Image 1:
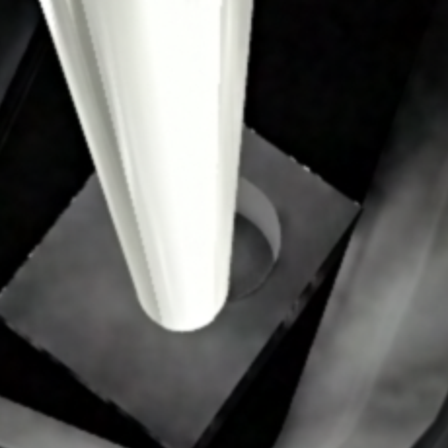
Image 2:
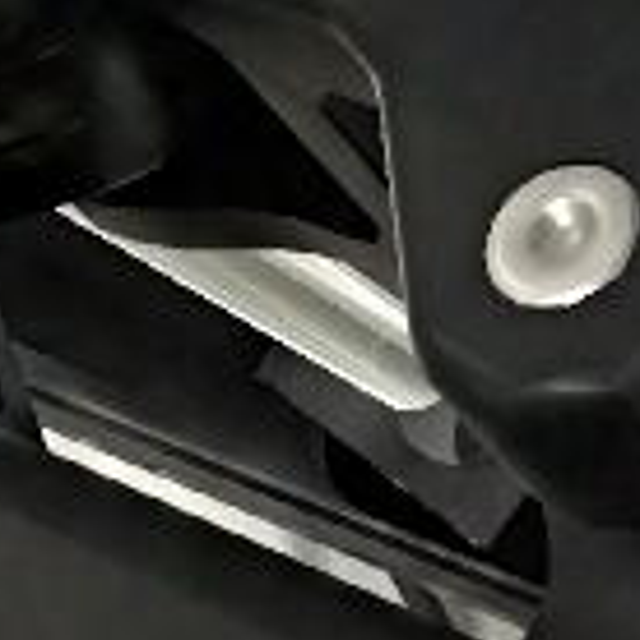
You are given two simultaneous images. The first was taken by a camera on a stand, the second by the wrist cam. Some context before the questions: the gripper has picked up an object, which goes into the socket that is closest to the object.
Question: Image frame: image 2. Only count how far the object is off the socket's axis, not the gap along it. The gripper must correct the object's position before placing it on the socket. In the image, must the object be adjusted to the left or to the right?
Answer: To the right

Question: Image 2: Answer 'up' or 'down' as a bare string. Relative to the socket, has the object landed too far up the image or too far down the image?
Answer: up

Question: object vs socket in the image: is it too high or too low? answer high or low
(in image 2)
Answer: high
